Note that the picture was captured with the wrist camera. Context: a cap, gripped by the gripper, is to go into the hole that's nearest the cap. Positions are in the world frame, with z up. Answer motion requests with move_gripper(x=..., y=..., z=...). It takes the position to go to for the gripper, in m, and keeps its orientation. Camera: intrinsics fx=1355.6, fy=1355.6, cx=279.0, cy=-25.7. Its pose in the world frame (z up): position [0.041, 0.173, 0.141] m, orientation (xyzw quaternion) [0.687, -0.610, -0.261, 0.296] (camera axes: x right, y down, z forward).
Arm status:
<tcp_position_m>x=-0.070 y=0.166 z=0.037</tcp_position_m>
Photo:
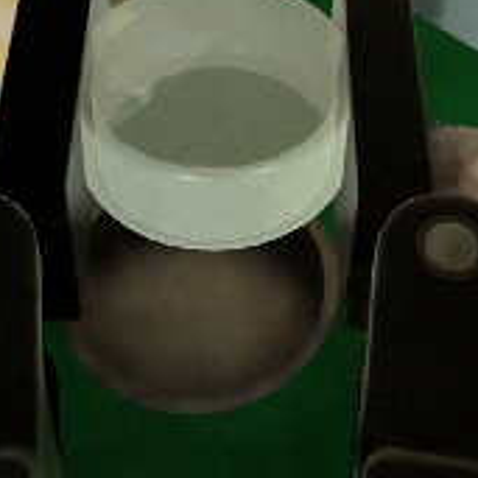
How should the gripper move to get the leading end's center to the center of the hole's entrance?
move_gripper(x=-0.100, y=0.166, z=0.034)

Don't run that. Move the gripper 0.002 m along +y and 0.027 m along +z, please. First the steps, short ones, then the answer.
Now at x=-0.070 y=0.166 z=0.037
Move by x=0.000 y=0.002 z=0.027
x: -0.070 + 0.000 = -0.070
y: 0.166 + 0.002 = 0.168
z: 0.037 + 0.027 = 0.064
So: move_gripper(x=-0.070, y=0.168, z=0.064)
